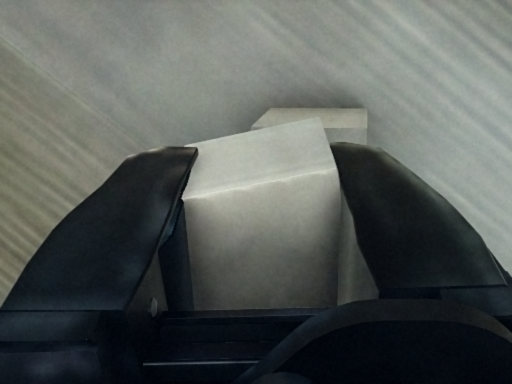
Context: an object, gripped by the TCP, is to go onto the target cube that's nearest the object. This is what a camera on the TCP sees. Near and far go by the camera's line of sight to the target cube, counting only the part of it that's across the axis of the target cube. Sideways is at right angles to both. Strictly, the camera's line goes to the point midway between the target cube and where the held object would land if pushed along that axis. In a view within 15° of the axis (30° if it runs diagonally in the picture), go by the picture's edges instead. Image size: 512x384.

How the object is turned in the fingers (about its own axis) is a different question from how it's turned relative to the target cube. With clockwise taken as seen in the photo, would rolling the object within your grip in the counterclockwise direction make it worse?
Yes

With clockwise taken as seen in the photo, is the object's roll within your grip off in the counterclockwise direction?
Yes

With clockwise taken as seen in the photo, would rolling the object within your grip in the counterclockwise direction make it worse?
Yes

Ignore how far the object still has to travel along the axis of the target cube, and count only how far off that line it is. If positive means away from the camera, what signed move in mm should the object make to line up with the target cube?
+0.8 mm

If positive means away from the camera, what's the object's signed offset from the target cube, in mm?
-0.8 mm

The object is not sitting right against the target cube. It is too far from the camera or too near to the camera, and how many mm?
Too near to the camera, by 0.8 mm.

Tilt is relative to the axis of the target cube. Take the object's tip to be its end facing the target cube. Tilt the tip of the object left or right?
Right

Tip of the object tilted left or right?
Left

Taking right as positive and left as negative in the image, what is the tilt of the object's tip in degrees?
-12°

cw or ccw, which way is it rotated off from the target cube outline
ccw

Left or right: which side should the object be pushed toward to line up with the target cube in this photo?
right
